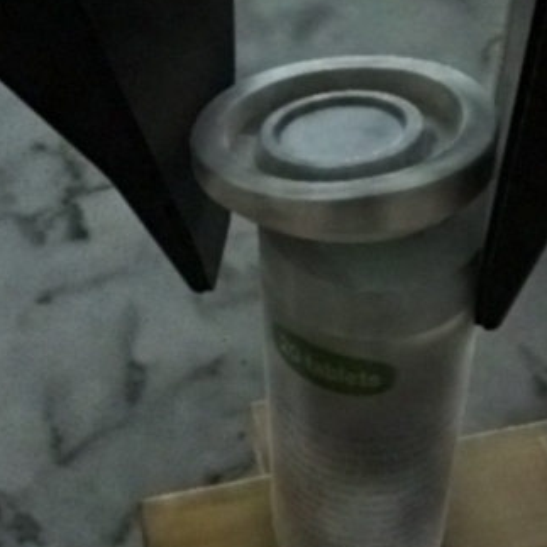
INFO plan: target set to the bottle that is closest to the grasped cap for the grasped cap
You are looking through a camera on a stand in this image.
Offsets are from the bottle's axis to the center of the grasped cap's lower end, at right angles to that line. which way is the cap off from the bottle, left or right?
left
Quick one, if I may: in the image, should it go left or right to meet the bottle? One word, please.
right
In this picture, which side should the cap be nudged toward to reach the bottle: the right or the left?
It should be nudged toward the right.
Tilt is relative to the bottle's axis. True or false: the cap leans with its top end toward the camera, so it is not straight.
False
